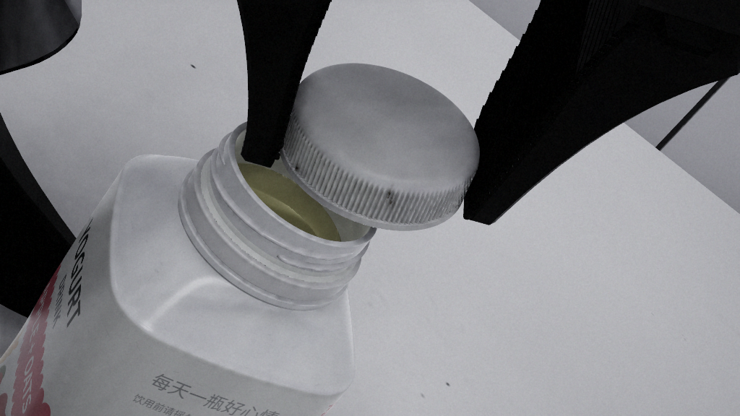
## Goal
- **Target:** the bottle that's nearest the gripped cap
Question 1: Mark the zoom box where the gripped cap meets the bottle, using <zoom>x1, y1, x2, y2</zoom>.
<zoom>190, 40, 550, 400</zoom>
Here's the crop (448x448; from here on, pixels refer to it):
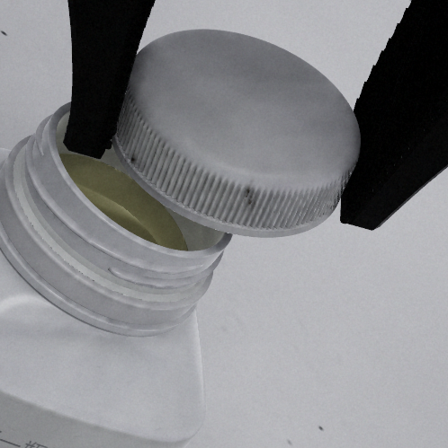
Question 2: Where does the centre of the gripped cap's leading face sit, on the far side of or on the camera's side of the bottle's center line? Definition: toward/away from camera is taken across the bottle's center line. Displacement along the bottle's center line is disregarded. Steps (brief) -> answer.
Lower end at [227, 153], bottle at [144, 174]
Gap along the axis ≈ 8.6 mm
Pushed straight on, it lands at [198, 188]
Its miss has a component of 21.7 px away from the camera
Scale that way ≈ 3.1 px/mm
Offset = 21.7 / 3.1 = 7.0 mm
=> Far side
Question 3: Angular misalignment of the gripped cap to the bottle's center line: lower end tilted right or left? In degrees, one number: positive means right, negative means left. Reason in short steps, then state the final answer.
Lower end at [227, 153]
10 mm back along its center line: [246, 106]
If it were straight, that would be at [261, 110]
The difference has a component of 14.1 px left
At about 6.27 px/mm, that's 14.1 / 6.27 = 2.2 mm
Its rear end leans asin(2.2 / 10) = 13° that way, so its lower end points right
=> 13
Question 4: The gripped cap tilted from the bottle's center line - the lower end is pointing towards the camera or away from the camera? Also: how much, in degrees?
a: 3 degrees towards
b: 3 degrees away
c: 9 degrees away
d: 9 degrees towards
c
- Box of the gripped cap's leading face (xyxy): [109, 76, 340, 238]
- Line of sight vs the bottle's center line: 59 degrees
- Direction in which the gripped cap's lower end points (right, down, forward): [-0.31, 0.72, 0.62]
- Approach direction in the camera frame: [-0.55, 0.67, 0.50]
